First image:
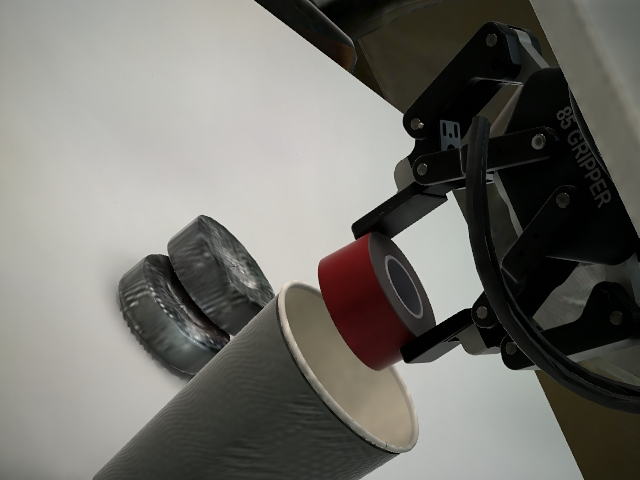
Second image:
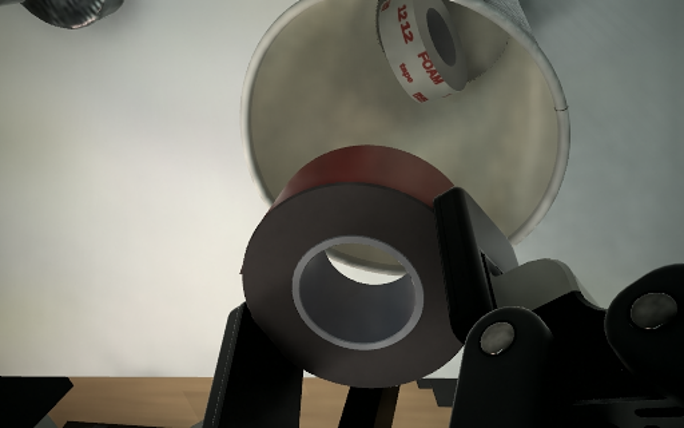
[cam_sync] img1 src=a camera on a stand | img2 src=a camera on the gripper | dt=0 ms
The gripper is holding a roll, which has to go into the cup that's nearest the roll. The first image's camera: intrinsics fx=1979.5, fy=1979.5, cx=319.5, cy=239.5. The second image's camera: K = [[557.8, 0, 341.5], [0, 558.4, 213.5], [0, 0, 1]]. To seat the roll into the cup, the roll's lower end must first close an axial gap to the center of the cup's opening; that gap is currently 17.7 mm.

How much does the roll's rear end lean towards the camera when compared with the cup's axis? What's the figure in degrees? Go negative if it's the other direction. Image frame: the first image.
-1
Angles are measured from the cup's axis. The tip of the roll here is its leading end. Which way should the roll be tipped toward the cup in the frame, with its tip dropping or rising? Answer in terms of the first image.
dropping
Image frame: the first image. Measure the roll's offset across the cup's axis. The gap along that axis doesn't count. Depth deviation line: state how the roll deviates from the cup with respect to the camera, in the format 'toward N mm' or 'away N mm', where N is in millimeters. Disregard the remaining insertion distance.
toward 7.4 mm
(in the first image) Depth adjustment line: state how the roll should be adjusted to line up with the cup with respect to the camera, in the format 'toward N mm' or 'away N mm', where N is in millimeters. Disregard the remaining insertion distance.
away 7.4 mm
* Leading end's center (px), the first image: (352, 313)
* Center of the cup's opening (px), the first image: (349, 365)
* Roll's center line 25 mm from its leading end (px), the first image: (403, 287)
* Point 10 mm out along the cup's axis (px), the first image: (367, 351)
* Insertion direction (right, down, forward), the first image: [-0.73, 0.60, 0.32]
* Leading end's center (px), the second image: (369, 241)
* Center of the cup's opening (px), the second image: (391, 150)
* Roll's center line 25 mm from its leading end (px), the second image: (355, 294)
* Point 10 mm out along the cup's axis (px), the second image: (384, 169)
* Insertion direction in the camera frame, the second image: [0.25, -0.55, 0.80]
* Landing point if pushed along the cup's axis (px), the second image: (382, 205)
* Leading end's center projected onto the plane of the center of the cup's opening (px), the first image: (321, 338)
